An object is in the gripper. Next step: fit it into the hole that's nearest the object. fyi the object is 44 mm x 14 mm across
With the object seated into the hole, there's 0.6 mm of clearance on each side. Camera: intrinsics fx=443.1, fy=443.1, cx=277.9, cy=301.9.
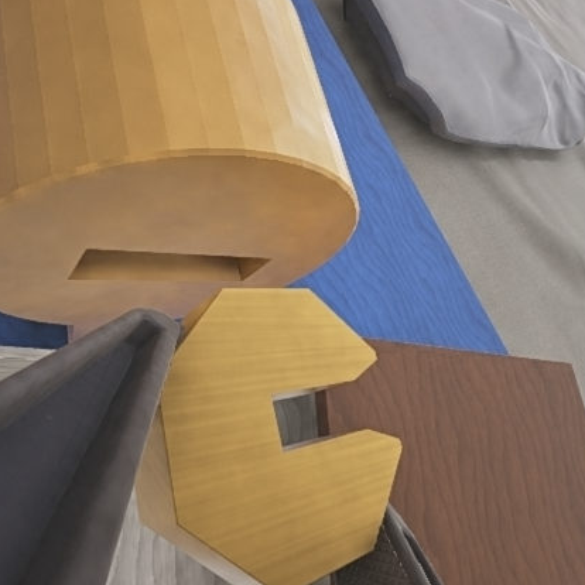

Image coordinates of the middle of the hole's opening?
(179,268)
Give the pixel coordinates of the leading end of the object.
(247,301)
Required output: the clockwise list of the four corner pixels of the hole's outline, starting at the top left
(86,248), (273,258), (242,281), (67,279)
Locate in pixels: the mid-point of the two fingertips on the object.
(263,436)
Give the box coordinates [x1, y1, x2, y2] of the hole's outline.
[67, 248, 273, 281]
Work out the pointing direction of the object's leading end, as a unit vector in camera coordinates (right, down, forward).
[-0.22, -0.94, 0.26]
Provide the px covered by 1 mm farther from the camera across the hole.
1.6
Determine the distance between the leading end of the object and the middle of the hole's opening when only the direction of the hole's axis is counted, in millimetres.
17.4
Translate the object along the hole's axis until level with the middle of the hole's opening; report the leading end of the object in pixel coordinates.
(227,216)
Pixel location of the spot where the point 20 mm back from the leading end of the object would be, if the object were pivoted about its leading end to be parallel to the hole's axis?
(273,411)
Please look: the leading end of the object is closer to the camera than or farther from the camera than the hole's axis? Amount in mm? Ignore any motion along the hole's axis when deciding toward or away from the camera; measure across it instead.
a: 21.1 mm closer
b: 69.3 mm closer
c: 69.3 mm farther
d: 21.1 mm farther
a
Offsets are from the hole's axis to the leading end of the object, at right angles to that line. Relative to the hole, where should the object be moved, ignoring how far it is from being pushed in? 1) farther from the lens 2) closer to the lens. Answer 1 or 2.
1
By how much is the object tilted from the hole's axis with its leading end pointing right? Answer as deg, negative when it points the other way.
1.2
